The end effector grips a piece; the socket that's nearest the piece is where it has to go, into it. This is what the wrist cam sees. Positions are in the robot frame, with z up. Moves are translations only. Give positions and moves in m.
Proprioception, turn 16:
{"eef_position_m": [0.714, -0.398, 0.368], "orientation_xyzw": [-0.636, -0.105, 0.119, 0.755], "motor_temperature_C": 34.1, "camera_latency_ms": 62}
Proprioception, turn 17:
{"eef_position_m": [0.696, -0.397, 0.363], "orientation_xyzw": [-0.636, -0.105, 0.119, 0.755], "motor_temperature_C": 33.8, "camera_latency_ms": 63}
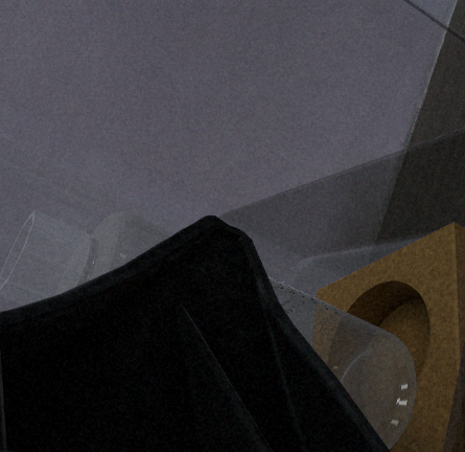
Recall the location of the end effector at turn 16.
[0.714, -0.398, 0.368]
